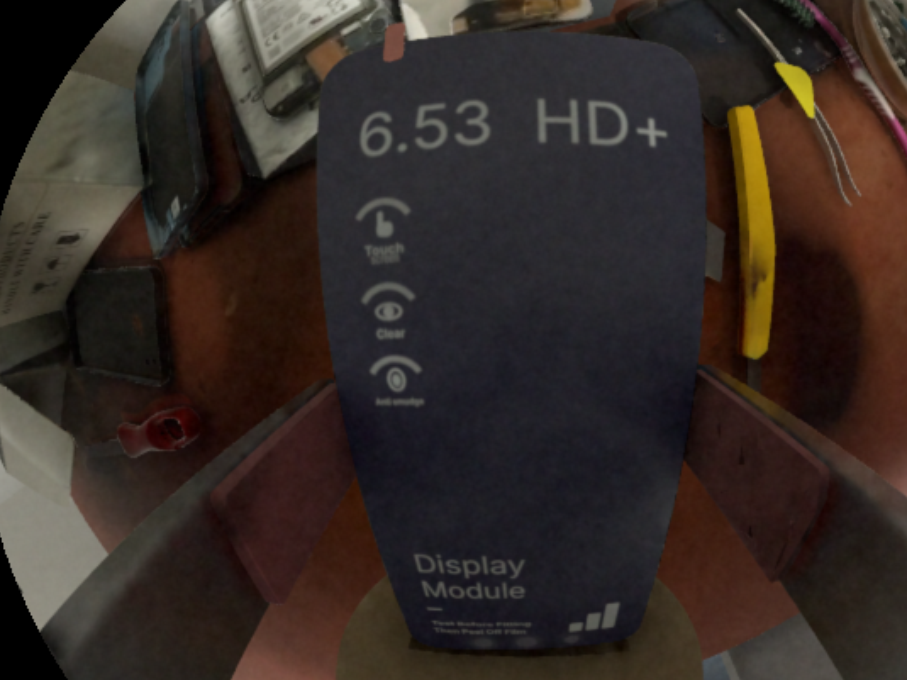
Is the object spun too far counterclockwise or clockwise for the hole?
Counterclockwise

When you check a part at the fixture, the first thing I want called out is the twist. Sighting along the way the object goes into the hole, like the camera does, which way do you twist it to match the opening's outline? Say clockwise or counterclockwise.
clockwise

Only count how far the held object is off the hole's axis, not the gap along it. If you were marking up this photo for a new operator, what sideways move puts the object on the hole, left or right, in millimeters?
Left, 2.4 mm

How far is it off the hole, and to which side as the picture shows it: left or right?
2.4 mm to the right

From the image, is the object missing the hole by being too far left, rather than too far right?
No
